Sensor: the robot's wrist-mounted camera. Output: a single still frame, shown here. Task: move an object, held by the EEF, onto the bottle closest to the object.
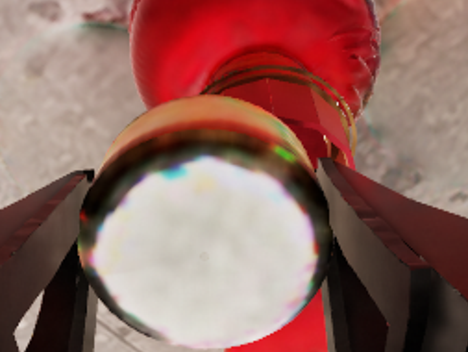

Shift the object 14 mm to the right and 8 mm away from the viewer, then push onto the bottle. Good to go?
Not yet. Swing the object's rear end 12° away from the viewer, pivoting on its leading end. Then make that move, and slide it straight on.
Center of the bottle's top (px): (272, 191)
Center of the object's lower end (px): (206, 197)
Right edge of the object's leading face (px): (315, 188)
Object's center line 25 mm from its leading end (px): (205, 257)
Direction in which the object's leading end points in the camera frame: [0.02, -0.17, 0.99]
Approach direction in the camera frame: [0.02, -0.36, 0.93]
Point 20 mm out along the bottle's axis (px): (279, 249)
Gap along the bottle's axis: 11 mm
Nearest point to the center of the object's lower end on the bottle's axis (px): (276, 221)
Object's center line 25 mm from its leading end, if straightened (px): (205, 280)
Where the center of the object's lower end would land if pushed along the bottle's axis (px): (207, 168)
